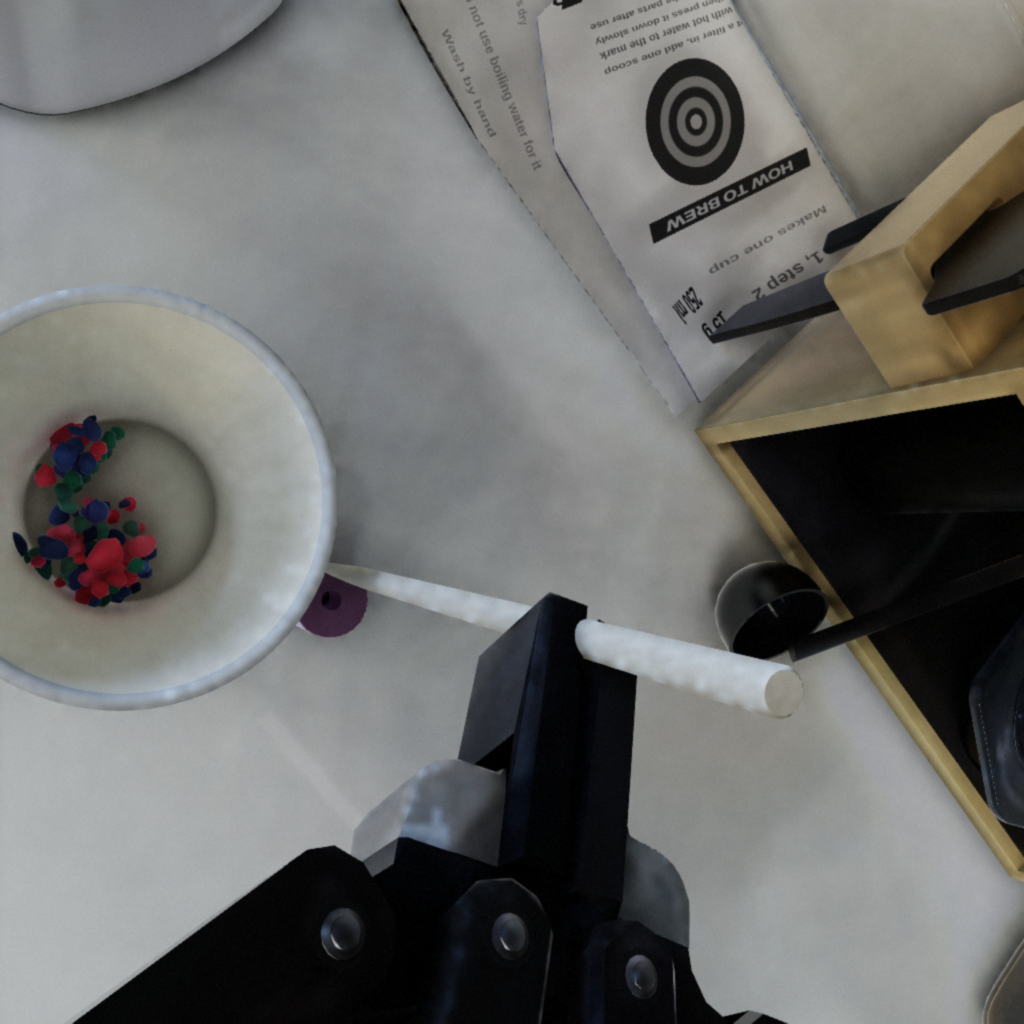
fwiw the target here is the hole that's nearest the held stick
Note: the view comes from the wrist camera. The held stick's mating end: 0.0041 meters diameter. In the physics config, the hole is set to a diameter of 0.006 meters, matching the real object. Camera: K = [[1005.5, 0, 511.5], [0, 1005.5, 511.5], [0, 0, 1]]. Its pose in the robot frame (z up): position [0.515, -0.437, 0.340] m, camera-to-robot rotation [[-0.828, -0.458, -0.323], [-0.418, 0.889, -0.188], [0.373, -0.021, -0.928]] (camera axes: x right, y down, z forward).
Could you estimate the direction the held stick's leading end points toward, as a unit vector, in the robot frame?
[0.00, -0.02, -1.00]

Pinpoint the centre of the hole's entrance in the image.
(331, 600)

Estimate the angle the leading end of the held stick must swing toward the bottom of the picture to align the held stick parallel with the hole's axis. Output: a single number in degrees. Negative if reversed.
1

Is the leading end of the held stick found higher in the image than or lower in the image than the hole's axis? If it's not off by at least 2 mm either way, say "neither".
higher

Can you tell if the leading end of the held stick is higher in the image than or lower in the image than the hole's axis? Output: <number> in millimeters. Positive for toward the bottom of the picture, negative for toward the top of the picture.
-10

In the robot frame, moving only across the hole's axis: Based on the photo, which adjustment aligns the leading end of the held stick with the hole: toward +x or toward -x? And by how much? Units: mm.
6 mm -x

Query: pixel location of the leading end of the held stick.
(328, 568)

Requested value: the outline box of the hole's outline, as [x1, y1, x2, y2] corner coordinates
[321, 590, 341, 610]

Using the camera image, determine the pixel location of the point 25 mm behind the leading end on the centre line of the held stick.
(347, 573)

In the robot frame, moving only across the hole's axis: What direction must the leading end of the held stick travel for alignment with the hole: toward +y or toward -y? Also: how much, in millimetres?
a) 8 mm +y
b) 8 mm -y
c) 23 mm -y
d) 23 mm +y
a

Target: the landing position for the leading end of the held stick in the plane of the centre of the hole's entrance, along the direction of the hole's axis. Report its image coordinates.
(324, 567)

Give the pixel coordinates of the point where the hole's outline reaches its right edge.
(341, 600)

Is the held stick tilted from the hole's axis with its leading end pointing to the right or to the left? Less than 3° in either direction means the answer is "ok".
ok

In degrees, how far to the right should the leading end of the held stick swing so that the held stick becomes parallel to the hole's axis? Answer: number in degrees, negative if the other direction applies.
0

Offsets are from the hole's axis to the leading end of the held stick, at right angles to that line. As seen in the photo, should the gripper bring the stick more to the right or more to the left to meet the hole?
It should bring it more to the right.

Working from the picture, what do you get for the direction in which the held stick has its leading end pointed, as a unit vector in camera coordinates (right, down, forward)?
[-0.37, 0.00, 0.93]

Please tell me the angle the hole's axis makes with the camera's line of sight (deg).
12

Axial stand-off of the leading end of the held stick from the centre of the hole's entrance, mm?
Unclear when looking along the axis: about 0 to 15 mm. A side view would help.

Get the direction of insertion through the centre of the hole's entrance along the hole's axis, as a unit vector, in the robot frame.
[0.00, 0.00, -1.00]
